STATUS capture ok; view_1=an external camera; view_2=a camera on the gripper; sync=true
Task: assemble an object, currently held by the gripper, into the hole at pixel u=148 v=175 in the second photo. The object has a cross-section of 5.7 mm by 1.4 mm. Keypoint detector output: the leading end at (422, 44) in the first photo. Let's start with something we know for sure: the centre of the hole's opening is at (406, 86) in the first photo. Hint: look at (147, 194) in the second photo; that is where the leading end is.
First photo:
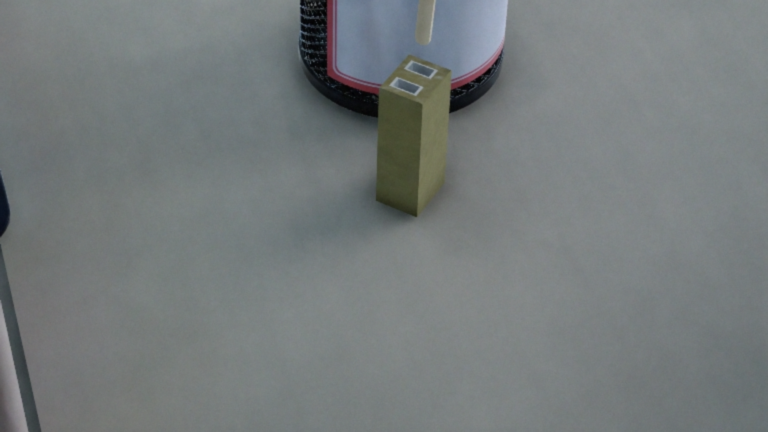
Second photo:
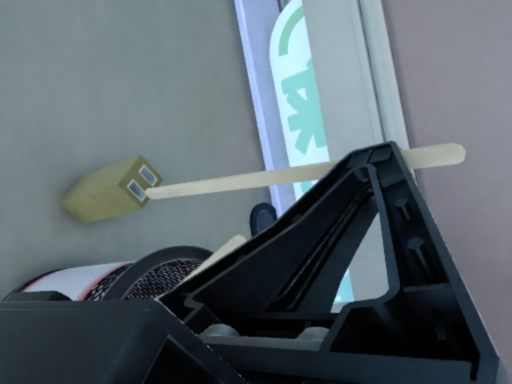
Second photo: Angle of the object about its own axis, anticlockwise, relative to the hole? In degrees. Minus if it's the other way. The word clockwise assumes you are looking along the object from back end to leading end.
0

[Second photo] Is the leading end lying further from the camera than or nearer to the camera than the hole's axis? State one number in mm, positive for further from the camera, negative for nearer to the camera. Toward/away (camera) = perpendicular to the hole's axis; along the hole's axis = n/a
-10.9

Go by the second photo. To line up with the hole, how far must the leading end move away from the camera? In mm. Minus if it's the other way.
10.9

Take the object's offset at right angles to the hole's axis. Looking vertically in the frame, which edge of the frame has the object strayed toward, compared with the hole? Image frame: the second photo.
The bottom edge

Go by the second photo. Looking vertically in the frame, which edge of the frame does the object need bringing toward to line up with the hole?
The top edge

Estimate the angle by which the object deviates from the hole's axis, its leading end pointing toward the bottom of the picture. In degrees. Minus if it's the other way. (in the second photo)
-4

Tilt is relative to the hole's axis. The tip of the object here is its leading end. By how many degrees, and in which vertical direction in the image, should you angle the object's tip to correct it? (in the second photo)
4° down

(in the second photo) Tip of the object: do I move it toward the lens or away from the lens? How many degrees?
Toward the lens, 6°

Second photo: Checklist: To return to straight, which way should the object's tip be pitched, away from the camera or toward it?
The tip should be pitched 6° toward the camera.

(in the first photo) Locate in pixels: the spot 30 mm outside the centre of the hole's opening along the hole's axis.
(409, 18)

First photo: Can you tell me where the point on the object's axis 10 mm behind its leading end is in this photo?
(424, 20)

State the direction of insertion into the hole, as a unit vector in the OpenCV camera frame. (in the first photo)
[-0.02, 0.72, 0.70]

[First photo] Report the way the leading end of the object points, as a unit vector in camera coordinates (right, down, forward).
[-0.09, 0.79, 0.61]

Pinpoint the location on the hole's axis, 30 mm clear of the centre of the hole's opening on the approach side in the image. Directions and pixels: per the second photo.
(189, 162)

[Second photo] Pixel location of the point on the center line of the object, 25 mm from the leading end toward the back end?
(179, 190)

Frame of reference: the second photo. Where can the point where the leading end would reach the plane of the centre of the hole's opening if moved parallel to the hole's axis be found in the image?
(136, 197)

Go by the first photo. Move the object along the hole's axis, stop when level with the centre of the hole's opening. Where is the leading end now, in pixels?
(421, 63)

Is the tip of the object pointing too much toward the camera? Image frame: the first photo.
Yes

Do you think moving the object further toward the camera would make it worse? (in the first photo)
No

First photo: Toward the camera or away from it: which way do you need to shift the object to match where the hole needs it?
Toward
